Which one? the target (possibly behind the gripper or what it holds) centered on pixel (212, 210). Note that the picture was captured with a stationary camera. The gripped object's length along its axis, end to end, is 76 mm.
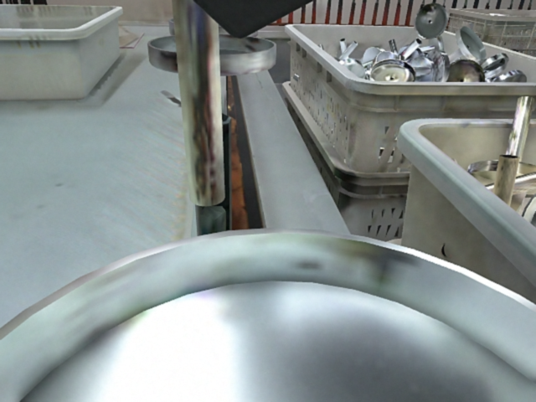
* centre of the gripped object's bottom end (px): [207, 197]
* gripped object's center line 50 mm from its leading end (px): [197, 48]
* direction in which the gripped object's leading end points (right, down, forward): [-0.02, 0.86, 0.52]
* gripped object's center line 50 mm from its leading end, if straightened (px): [199, 47]

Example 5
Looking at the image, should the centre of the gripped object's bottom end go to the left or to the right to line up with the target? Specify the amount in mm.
right, 2 mm

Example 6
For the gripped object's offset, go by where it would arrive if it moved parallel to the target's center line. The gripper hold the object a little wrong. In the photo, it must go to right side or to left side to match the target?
Right side

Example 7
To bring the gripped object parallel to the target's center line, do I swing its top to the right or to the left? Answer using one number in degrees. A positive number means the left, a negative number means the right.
-0.7

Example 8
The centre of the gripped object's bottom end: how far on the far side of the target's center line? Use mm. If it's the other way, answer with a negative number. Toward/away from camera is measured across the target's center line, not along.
8

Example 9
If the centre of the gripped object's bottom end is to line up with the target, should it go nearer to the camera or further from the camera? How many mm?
nearer, 8 mm

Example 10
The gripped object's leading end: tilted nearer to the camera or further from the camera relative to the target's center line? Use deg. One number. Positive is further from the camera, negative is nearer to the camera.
1.6

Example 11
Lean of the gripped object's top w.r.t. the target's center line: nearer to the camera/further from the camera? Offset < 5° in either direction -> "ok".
ok
